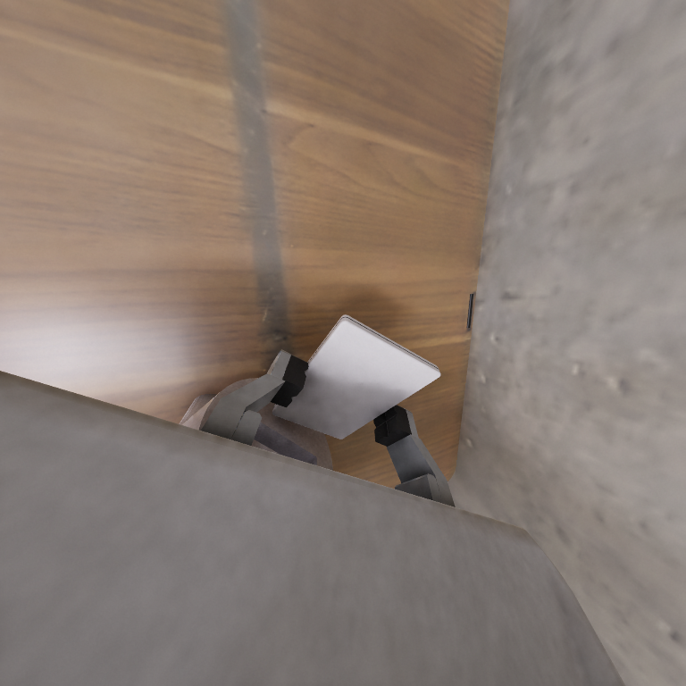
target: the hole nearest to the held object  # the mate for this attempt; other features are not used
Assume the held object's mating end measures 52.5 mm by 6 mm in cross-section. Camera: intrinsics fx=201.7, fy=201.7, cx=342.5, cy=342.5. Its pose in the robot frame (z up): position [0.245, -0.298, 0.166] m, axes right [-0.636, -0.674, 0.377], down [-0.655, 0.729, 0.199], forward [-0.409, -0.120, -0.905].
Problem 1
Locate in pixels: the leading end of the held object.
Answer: (308, 424)
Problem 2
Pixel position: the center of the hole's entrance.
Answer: (282, 445)
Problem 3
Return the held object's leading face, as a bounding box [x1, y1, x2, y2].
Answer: [270, 406, 340, 440]
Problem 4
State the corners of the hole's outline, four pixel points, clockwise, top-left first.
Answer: (244, 411), (317, 457), (316, 474), (236, 429)
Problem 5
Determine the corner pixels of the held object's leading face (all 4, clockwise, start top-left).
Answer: (273, 406), (340, 432), (339, 440), (270, 414)
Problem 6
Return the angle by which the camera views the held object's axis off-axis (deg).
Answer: 36.1 degrees
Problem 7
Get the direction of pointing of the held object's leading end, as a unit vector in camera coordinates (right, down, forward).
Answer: [-0.57, 0.63, 0.53]
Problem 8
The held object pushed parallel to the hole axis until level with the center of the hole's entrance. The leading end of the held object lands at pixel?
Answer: (298, 430)
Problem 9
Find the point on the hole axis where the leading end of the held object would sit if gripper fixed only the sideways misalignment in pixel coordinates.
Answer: (293, 437)
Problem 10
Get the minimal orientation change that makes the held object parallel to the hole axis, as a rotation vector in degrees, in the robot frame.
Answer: [13, -6, -14]
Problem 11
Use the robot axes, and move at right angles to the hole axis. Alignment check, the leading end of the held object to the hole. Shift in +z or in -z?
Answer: +z
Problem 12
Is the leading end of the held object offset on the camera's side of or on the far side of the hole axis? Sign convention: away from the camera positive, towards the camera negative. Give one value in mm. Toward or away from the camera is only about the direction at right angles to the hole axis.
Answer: 18
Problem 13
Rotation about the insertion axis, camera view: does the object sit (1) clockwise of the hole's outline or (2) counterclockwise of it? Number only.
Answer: 2
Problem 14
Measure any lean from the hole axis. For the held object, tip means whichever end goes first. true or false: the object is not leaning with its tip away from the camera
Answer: false
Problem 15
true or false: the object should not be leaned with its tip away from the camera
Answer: true
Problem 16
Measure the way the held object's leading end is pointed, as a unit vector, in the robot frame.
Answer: [-0.27, 0.78, -0.57]
